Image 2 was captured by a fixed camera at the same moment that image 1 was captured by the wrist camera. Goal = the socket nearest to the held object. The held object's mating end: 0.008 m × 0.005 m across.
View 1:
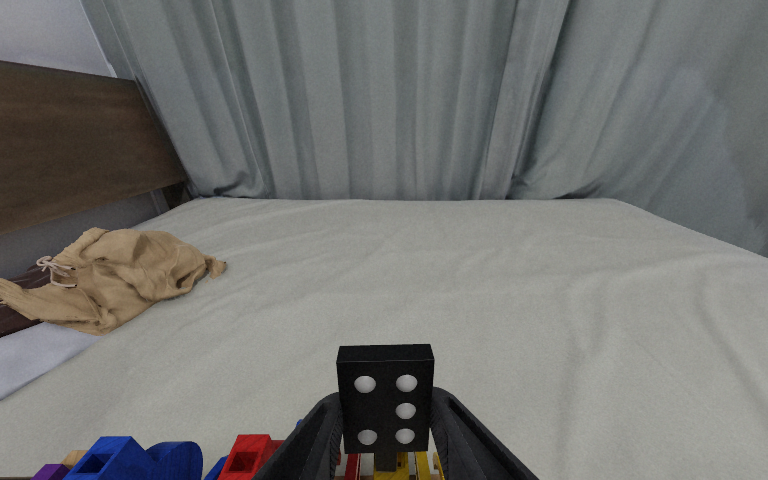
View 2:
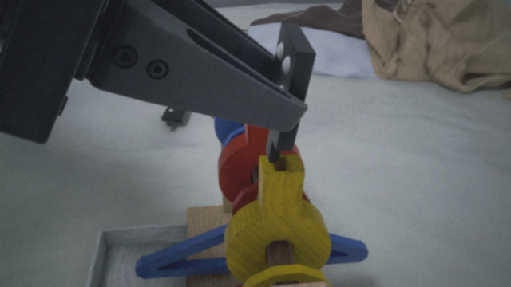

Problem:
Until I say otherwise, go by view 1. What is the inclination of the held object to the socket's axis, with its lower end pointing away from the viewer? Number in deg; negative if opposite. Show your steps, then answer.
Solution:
If it were straight, the held object would be seen about 20° from end-on
It's seen about 28° from end-on
Its top leans 28 - 20 = 8° away from the viewer, so its lower end points toward the viewer
Answer: -8

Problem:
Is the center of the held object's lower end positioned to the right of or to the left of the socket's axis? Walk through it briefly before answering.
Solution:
Lower end at [386, 468], socket at [390, 455]
Gap along the axis ≈ 1.2 mm
Pushed straight in, it lands at [386, 469]
Its miss has a component of 4.8 px to the left
Scale that way ≈ 2.49 px/mm
Offset = 4.8 / 2.49 = 1.9 mm
Answer: Left

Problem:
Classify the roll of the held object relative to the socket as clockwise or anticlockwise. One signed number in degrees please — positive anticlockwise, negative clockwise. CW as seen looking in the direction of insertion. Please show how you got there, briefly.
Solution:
Across its lower end, its midline runs from [377, 468] to [395, 467]
Matched to the socket, that would run from [377, 468] to [395, 468]
So it's rolled about 1° anticlockwise
Answer: 1

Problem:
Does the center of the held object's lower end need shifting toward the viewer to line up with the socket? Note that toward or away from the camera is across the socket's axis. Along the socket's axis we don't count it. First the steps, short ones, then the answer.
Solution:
View 1: lower end at [386, 468], socket at [390, 455]
View 2: lower end at [271, 159], socket at [281, 163]
Let g be the gap along the axis, d the offset away from view 1's camera, and s the offset to the right in view 1
s ≈ -1.9 mm
In view 1 it looks -3.5 mm out along the axis: 0.36 g + 0.93 d + 0.02 s = -3.5
In view 2 it looks 1.6 mm out along the axis: 0.81 g + 0.12 d - 0.58 s = 1.6
Solving: g = 1.2 mm, d = -4.2 mm
Answer: No

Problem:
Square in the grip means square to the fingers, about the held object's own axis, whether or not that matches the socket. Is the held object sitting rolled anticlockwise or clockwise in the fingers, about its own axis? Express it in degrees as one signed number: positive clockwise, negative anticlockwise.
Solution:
0
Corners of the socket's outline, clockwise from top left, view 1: [378, 445], [402, 445], [403, 466], [378, 467]
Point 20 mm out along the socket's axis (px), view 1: [390, 429]
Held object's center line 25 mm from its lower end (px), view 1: [385, 423]
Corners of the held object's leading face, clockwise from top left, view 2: [265, 154], [274, 155], [277, 164], [268, 164]
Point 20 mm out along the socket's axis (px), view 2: [283, 124]
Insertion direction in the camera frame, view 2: [-0.01, 0.83, 0.56]
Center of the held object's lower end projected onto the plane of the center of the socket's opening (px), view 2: [271, 161]

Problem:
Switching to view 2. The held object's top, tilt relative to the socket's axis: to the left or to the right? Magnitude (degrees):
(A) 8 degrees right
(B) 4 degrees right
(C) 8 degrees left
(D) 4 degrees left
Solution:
A

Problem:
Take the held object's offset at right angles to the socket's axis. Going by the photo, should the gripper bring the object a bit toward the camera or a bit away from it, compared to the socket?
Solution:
A bit toward the camera, 1.1 mm.
